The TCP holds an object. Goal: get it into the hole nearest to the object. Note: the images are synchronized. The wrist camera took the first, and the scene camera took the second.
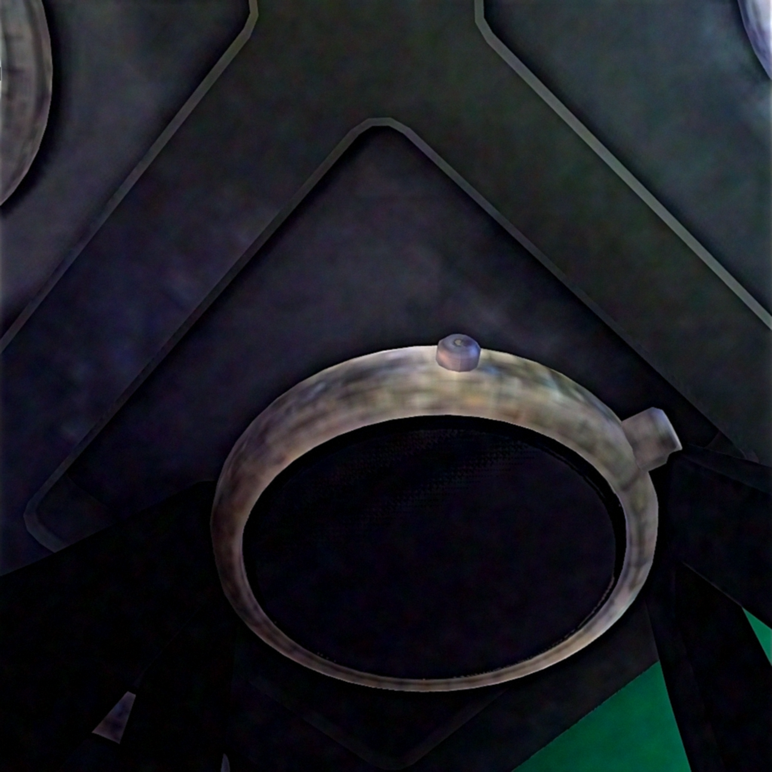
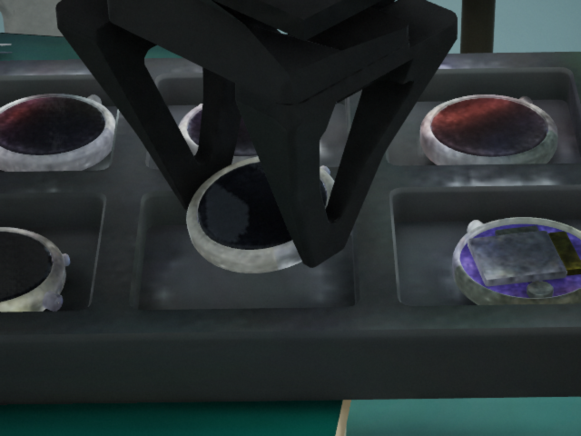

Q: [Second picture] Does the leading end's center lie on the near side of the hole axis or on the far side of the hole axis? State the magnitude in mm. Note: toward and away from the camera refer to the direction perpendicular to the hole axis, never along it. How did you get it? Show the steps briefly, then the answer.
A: The second picture: leading end at (266, 223), hole at (246, 246)
The first picture: leading end at (430, 509), hole at (387, 499)
Let g be the gap along the axis, d the offset away from the second picture's camera, and s the offset to the right in the second picture
s ≈ 6.2 mm
In the second picture it looks 6.6 mm out along the axis: 0.83 g + 0.56 d = 6.6
In the first picture it looks 1.0 mm out along the axis: 0.53 g - 0.54 d - 0.65 s = 1.0
Solving: g = 8.6 mm, d = -0.9 mm
So: Near side, 0.9 mm
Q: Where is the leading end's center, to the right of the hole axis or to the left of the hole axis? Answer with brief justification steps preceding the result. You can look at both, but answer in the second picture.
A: Leading end at (266, 223), hole at (246, 246)
Gap along the axis ≈ 8.6 mm
Pushed straight in, it lands at (267, 247)
Its miss has a component of 20.8 px right
Scale that way ≈ 3.36 px/mm
Offset = 20.8 / 3.36 = 6.2 mm
So: Right
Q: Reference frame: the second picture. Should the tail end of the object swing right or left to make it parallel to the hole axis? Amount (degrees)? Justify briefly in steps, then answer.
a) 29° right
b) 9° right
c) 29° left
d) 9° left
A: Leading end at (266, 223)
10 mm back along its center line: (260, 198)
If it were straight, that would be at (265, 194)
The difference has a component of 5.1 px left
At about 3.43 px/mm, that's 5.1 / 3.43 = 1.5 mm
Its tail end leans asin(1.5 / 10) = 9° that way, so its leading end points right
So: b
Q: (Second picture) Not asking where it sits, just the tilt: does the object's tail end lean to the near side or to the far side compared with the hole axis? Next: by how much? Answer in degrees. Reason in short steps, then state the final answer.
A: If it were straight, the object would be seen about 56° from end-on
It's seen about 48° from end-on
Its tail end leans 56 - 48 = 8° to the near side, so its leading end points to the far side
So: Near side, 8°
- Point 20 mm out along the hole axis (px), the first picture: (385, 607)
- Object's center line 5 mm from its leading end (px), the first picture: (433, 543)
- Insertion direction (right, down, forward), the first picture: [0.01, -0.42, 0.91]
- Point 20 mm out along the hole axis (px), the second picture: (244, 189)
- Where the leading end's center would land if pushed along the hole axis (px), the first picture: (427, 469)
